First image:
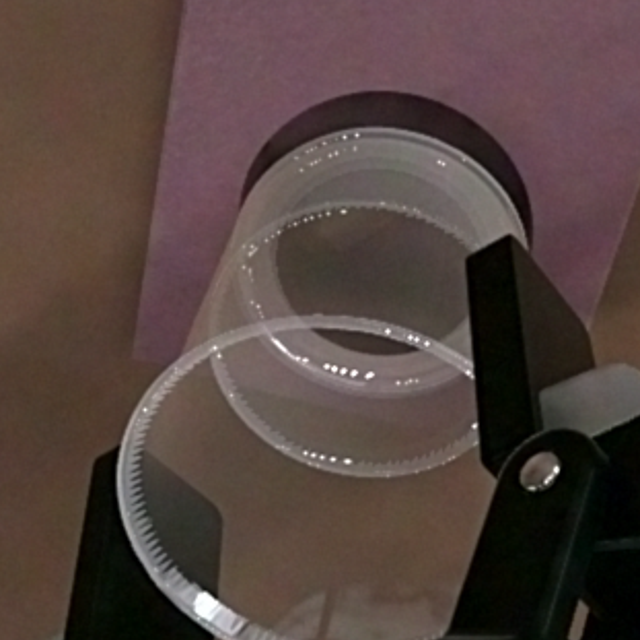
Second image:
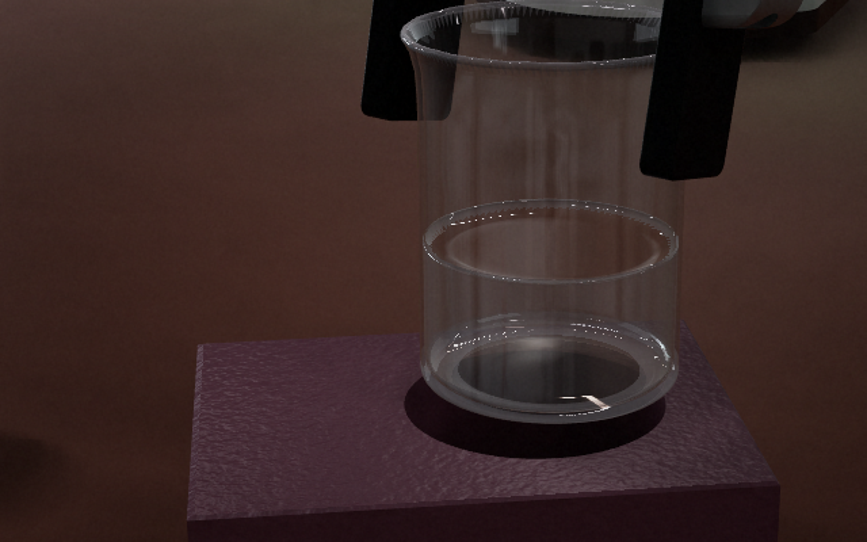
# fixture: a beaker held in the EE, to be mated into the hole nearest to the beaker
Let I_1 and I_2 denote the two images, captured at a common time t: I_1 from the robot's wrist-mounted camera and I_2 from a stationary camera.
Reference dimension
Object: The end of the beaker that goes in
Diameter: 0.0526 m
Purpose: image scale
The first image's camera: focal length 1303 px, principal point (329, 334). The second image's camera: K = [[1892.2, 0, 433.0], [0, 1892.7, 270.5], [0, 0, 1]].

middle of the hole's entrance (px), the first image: (383, 233)

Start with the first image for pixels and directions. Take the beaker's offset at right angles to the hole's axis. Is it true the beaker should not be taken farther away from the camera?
Yes

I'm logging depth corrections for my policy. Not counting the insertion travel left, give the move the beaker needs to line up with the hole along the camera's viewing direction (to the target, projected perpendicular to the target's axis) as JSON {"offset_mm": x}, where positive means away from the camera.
{"offset_mm": -3.0}
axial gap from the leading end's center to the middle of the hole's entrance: 0.52 cm
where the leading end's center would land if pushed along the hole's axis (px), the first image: (382, 248)
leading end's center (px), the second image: (549, 376)
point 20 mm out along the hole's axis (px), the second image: (534, 310)
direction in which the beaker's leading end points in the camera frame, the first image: [0.12, -0.51, 0.85]

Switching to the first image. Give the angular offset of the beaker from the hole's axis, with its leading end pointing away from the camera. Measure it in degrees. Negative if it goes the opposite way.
-1
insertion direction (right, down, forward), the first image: [0.13, -0.49, 0.86]

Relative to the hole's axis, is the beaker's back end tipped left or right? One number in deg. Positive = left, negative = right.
-1
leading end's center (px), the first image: (380, 261)
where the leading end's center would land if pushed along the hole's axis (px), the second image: (548, 399)
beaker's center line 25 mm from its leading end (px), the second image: (550, 260)
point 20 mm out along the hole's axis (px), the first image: (371, 284)
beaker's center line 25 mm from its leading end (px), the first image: (366, 332)
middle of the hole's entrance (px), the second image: (534, 401)

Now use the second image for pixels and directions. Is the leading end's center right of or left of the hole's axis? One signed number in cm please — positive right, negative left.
0.29
